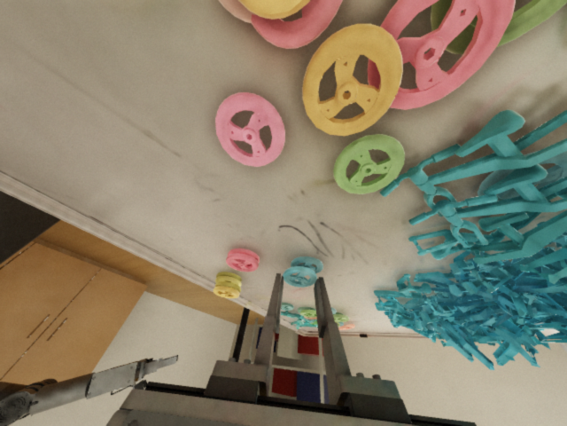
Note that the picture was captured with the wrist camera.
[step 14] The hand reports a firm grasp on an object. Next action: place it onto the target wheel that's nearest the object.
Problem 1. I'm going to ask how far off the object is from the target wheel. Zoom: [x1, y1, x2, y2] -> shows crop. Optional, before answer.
[260, 230, 360, 330]
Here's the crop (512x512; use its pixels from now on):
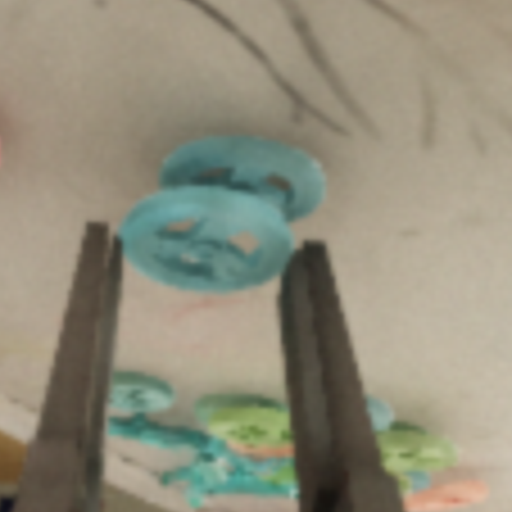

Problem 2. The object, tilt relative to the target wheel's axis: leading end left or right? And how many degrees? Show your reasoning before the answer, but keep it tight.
Leading end at (205, 229)
10 mm back along its center line: (205, 283)
If it were straight, that would be at (204, 286)
The difference has a component of 1.1 px right
At about 5.92 px/mm, that's 1.1 / 5.92 = 0.2 mm
Its back end leans asin(0.2 / 10) = 1° that way, so its leading end points left
=> 1° left

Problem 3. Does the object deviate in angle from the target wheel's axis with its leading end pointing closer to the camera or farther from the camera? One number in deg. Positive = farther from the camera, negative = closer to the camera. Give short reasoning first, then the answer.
If it were straight, the object would be seen about 66° from end-on
It's seen about 60° from end-on
Its back end leans 66 - 60 = 6° closer to the camera, so its leading end points farther from the camera
=> 6
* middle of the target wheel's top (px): (240, 197)
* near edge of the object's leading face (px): (205, 180)
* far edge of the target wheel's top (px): (238, 232)
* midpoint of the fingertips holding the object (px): (202, 266)
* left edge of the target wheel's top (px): (158, 192)
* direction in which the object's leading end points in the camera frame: [0.09, -0.63, 0.77]
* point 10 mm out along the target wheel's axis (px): (240, 251)
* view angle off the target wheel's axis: 64°
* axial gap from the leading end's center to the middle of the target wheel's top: 6.3 mm
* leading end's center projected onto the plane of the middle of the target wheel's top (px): (207, 195)
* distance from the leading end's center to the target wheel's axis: 6.1 mm
